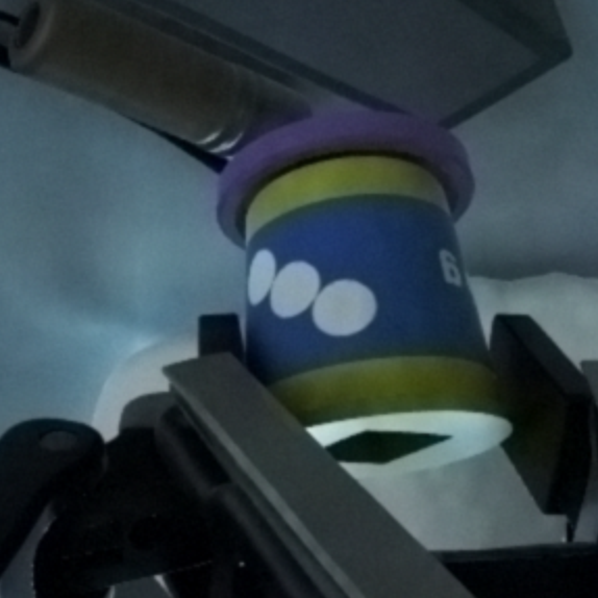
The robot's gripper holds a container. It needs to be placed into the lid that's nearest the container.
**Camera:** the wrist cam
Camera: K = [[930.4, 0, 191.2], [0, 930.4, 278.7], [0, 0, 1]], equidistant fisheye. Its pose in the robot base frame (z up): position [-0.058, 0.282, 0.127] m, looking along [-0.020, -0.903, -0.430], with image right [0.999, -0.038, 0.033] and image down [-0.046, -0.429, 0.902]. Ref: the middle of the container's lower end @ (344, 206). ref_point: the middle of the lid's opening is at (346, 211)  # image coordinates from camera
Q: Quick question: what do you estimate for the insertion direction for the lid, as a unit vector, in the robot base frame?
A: [0.00, 0.00, -1.00]

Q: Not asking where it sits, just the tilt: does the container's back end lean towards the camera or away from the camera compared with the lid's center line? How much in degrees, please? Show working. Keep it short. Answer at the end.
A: Leading end at (344, 206)
30 mm back along its center line: (364, 355)
If it were straight, that would be at (362, 354)
The difference has a component of 1.5 px away from the camera
At about 1.94 px/mm, that's 1.5 / 1.94 = 0.8 mm
Its back end leans asin(0.8 / 30) = 2° that way, so its leading end points towards the camera
Final answer: away, 2°

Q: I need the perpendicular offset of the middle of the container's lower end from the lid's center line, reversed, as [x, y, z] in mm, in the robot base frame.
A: [1.2, -5.6, 0.0]

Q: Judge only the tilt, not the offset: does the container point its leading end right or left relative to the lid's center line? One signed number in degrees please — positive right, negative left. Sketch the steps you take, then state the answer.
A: Leading end at (344, 206)
30 mm back along its center line: (364, 355)
If it were straight, that would be at (362, 354)
The difference has a component of 1.8 px right
At about 5.64 px/mm, that's 1.8 / 5.64 = 0.3 mm
Its back end leans asin(0.3 / 30) = 1° that way, so its leading end points left
Final answer: -1

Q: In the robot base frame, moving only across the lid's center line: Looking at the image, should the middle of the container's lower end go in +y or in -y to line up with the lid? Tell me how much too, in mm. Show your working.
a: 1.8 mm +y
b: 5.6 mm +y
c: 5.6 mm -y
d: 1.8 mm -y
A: Move right ≈ 0.2 mm, along [0.99, 0.17, 0.00]
Move away from the camera ≈ 5.7 mm, along [0.17, -0.99, 0.00]
y: 0.2 × 0.17 + 5.7 × -0.99 = -5.6 mm
Final answer: c

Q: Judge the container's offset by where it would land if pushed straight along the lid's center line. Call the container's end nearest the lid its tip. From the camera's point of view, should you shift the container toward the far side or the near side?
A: The far side

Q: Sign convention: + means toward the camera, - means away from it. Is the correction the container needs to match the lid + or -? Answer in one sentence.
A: The correction is -.

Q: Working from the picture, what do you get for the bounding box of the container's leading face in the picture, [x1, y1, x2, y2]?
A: [245, 154, 443, 250]

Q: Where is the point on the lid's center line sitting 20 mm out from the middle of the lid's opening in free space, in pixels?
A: (357, 304)

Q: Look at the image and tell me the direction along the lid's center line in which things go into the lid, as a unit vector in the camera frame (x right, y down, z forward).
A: [-0.03, -0.90, 0.43]

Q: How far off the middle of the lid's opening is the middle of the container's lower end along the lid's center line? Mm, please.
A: 2.2 mm

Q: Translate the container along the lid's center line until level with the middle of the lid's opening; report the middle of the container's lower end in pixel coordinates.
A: (343, 196)

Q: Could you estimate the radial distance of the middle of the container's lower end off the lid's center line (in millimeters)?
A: 5.7 mm
